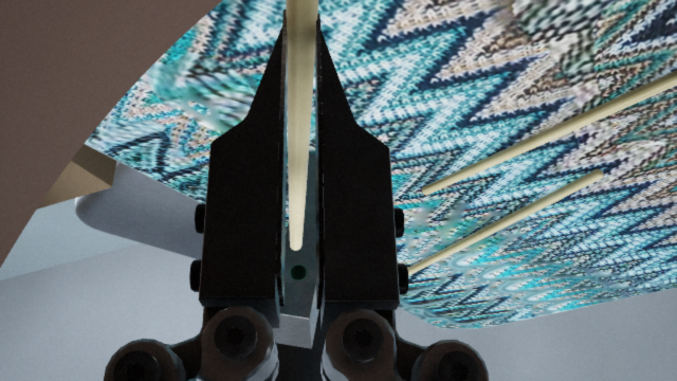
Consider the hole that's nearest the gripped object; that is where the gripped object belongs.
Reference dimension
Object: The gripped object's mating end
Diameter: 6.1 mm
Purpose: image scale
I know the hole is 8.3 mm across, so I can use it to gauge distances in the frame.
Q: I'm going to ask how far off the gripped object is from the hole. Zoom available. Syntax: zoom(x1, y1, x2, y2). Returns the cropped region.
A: zoom(230, 190, 350, 310)
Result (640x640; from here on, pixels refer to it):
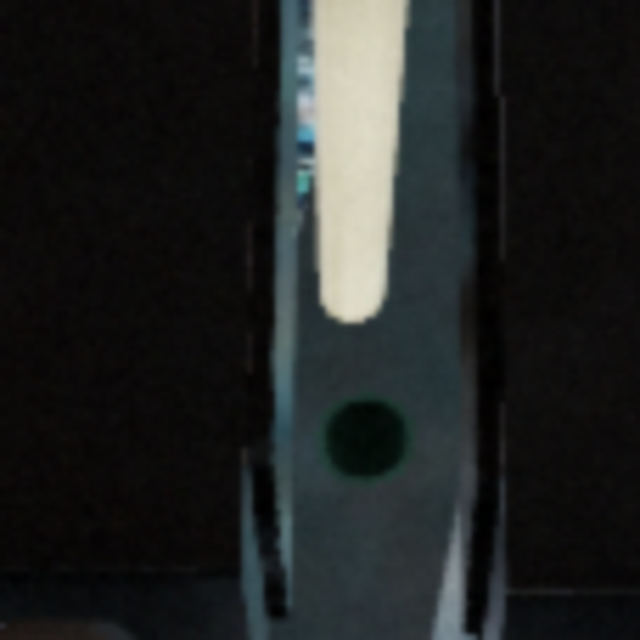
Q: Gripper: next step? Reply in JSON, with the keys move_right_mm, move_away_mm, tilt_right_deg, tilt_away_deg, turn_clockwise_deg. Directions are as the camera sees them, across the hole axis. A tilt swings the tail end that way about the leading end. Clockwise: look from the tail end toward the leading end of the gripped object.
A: {"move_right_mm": -0.2, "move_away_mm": -2.1, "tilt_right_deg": -2, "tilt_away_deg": 12, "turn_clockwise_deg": 0}
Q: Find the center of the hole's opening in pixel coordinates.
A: [365, 439]
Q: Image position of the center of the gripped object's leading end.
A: [352, 292]
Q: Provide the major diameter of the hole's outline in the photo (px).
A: 84
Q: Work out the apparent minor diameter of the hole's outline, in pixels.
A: 76
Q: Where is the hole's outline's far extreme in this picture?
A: [361, 399]
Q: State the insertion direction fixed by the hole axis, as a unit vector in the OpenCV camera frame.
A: [-0.02, 0.51, 0.86]
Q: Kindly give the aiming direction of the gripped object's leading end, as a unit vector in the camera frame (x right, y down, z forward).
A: [-0.07, 0.33, 0.94]
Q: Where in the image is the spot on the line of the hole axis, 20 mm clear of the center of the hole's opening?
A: [356, 356]
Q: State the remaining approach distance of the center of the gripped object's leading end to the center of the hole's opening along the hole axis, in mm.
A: 29.7 mm
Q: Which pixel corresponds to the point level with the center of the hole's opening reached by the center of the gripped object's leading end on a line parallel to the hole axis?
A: [365, 419]
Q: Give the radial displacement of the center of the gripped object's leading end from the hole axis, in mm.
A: 2.1
